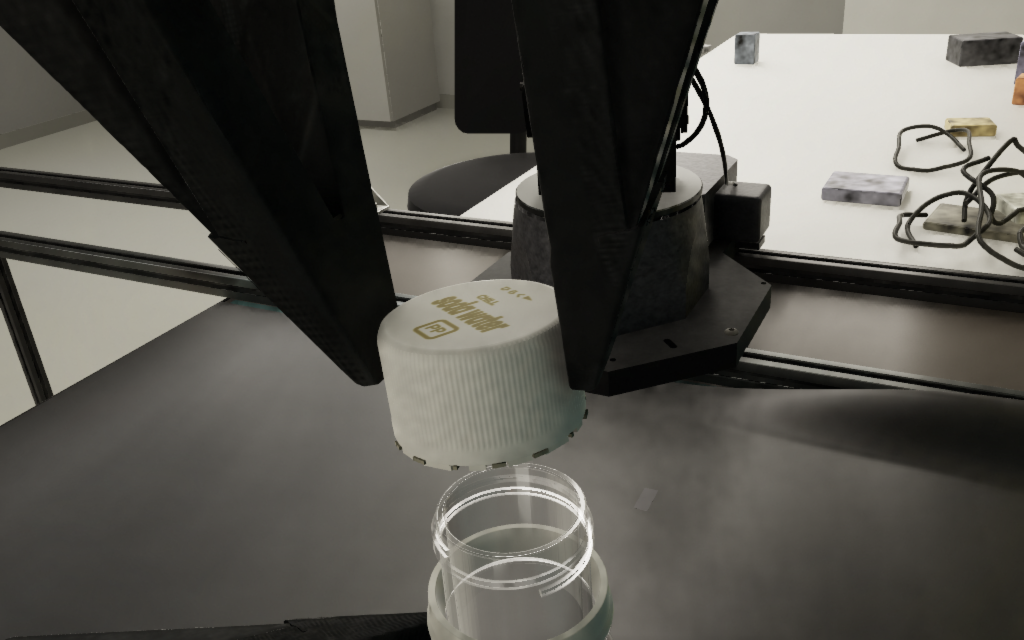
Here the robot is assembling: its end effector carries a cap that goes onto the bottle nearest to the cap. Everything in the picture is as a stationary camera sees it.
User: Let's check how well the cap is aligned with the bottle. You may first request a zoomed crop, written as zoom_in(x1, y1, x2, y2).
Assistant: zoom_in(300, 250, 690, 640)
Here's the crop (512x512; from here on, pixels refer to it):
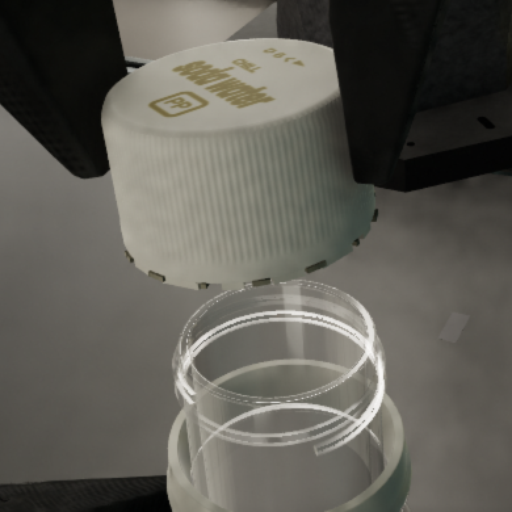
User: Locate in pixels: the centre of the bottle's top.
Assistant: (276, 336)
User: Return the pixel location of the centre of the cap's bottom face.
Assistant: (250, 222)
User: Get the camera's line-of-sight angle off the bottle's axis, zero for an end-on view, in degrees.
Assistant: 52°
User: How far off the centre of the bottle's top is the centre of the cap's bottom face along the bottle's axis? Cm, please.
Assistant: 1.47 cm
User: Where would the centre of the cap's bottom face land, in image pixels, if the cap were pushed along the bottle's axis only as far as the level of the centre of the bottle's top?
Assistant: (260, 322)
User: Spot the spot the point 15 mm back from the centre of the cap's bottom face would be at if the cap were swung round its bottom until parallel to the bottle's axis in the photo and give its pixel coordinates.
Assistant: (239, 110)
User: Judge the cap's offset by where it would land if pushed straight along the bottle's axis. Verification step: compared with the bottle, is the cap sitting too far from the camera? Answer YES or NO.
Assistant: YES
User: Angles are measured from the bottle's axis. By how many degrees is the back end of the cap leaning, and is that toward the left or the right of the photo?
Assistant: 3°, toward the left.
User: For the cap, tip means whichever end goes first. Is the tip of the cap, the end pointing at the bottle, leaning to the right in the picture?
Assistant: Yes
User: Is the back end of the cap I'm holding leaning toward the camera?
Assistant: No.
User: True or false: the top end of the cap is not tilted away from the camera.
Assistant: False
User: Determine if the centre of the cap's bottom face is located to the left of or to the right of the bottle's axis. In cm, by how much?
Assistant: left, 0.19 cm
